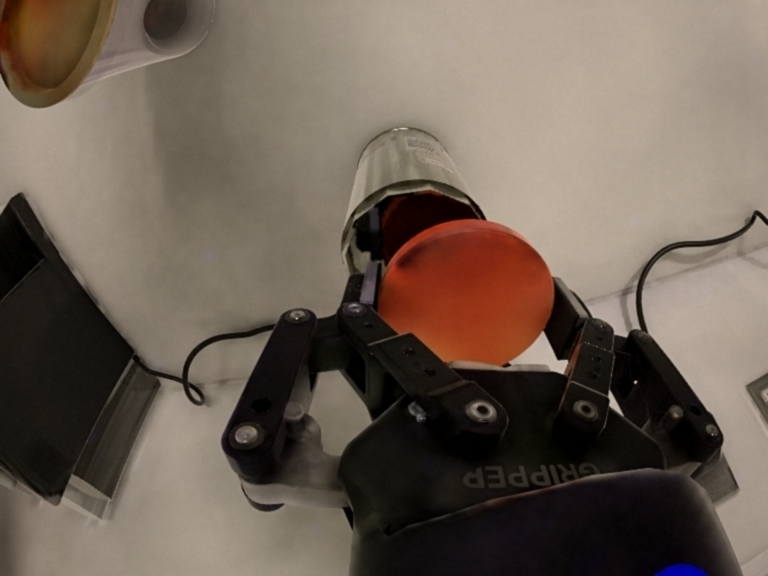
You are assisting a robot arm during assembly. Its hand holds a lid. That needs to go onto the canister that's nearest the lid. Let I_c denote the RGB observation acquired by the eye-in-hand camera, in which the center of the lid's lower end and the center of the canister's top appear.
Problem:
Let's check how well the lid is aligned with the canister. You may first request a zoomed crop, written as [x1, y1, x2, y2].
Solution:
[210, 50, 640, 480]
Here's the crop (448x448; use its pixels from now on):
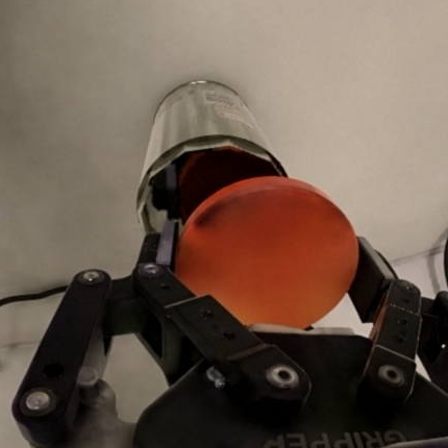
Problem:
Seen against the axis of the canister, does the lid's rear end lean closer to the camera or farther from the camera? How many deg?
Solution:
Closer, 4°
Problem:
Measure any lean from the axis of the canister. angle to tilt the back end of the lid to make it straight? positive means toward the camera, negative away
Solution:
-4°
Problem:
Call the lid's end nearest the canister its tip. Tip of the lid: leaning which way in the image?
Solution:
Right
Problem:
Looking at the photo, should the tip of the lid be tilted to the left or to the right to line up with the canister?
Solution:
To the left.
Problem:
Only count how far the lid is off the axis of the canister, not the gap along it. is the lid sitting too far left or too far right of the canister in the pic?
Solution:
too far right
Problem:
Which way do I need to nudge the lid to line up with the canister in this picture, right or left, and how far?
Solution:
Left, 16.6 mm
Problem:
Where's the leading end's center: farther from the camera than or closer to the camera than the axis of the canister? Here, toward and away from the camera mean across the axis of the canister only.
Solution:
Farther
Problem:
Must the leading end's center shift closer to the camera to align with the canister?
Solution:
Yes
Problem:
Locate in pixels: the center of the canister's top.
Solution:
(217, 220)
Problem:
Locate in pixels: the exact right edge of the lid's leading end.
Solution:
(350, 241)
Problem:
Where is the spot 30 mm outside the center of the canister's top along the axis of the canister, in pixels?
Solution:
(223, 263)
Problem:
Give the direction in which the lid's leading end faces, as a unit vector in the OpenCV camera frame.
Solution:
[0.05, -0.55, 0.84]
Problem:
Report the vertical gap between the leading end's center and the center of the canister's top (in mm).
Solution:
16.2 mm
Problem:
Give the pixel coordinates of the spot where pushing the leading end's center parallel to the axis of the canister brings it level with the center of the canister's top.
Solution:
(259, 238)
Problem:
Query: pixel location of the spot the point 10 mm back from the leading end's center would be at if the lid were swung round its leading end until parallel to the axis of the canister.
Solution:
(269, 275)
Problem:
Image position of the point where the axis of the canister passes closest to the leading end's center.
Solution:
(220, 241)
